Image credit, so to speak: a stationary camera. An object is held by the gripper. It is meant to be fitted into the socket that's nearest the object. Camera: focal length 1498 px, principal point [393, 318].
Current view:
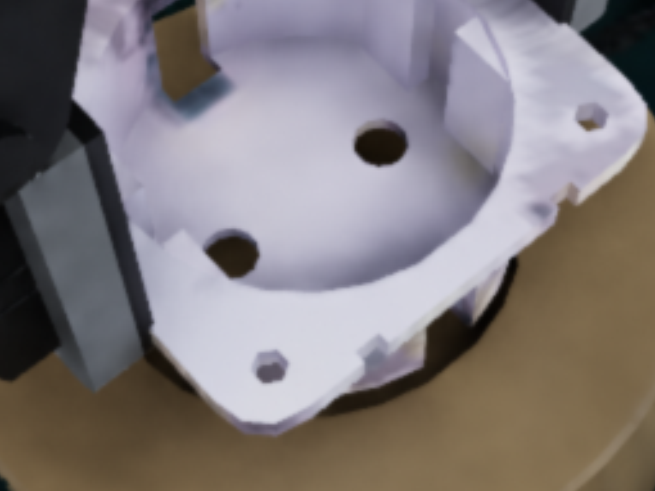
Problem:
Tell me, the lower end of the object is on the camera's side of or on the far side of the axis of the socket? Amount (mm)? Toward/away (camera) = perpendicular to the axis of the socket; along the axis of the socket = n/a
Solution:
0 mm
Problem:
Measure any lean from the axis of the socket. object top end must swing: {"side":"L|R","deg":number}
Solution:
{"side":"L","deg":5}
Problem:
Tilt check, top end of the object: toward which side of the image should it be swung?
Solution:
Left
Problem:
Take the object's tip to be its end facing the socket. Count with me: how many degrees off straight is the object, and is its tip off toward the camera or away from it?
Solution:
10 degrees, away from the camera.
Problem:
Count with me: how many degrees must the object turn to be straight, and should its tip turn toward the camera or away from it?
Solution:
10 degrees, toward the camera.
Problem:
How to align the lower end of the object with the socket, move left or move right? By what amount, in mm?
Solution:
0 mm
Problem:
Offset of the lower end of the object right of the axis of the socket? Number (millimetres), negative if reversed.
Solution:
0
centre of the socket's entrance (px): [313, 239]
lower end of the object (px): [307, 205]
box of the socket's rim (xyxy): [110, 85, 520, 418]
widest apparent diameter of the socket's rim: 414 px
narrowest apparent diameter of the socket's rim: 327 px
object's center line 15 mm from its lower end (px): [304, 123]
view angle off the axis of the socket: 38 deg
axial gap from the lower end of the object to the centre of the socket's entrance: 6 mm
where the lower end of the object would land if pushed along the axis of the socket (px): [315, 240]
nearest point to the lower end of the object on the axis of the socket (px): [305, 204]
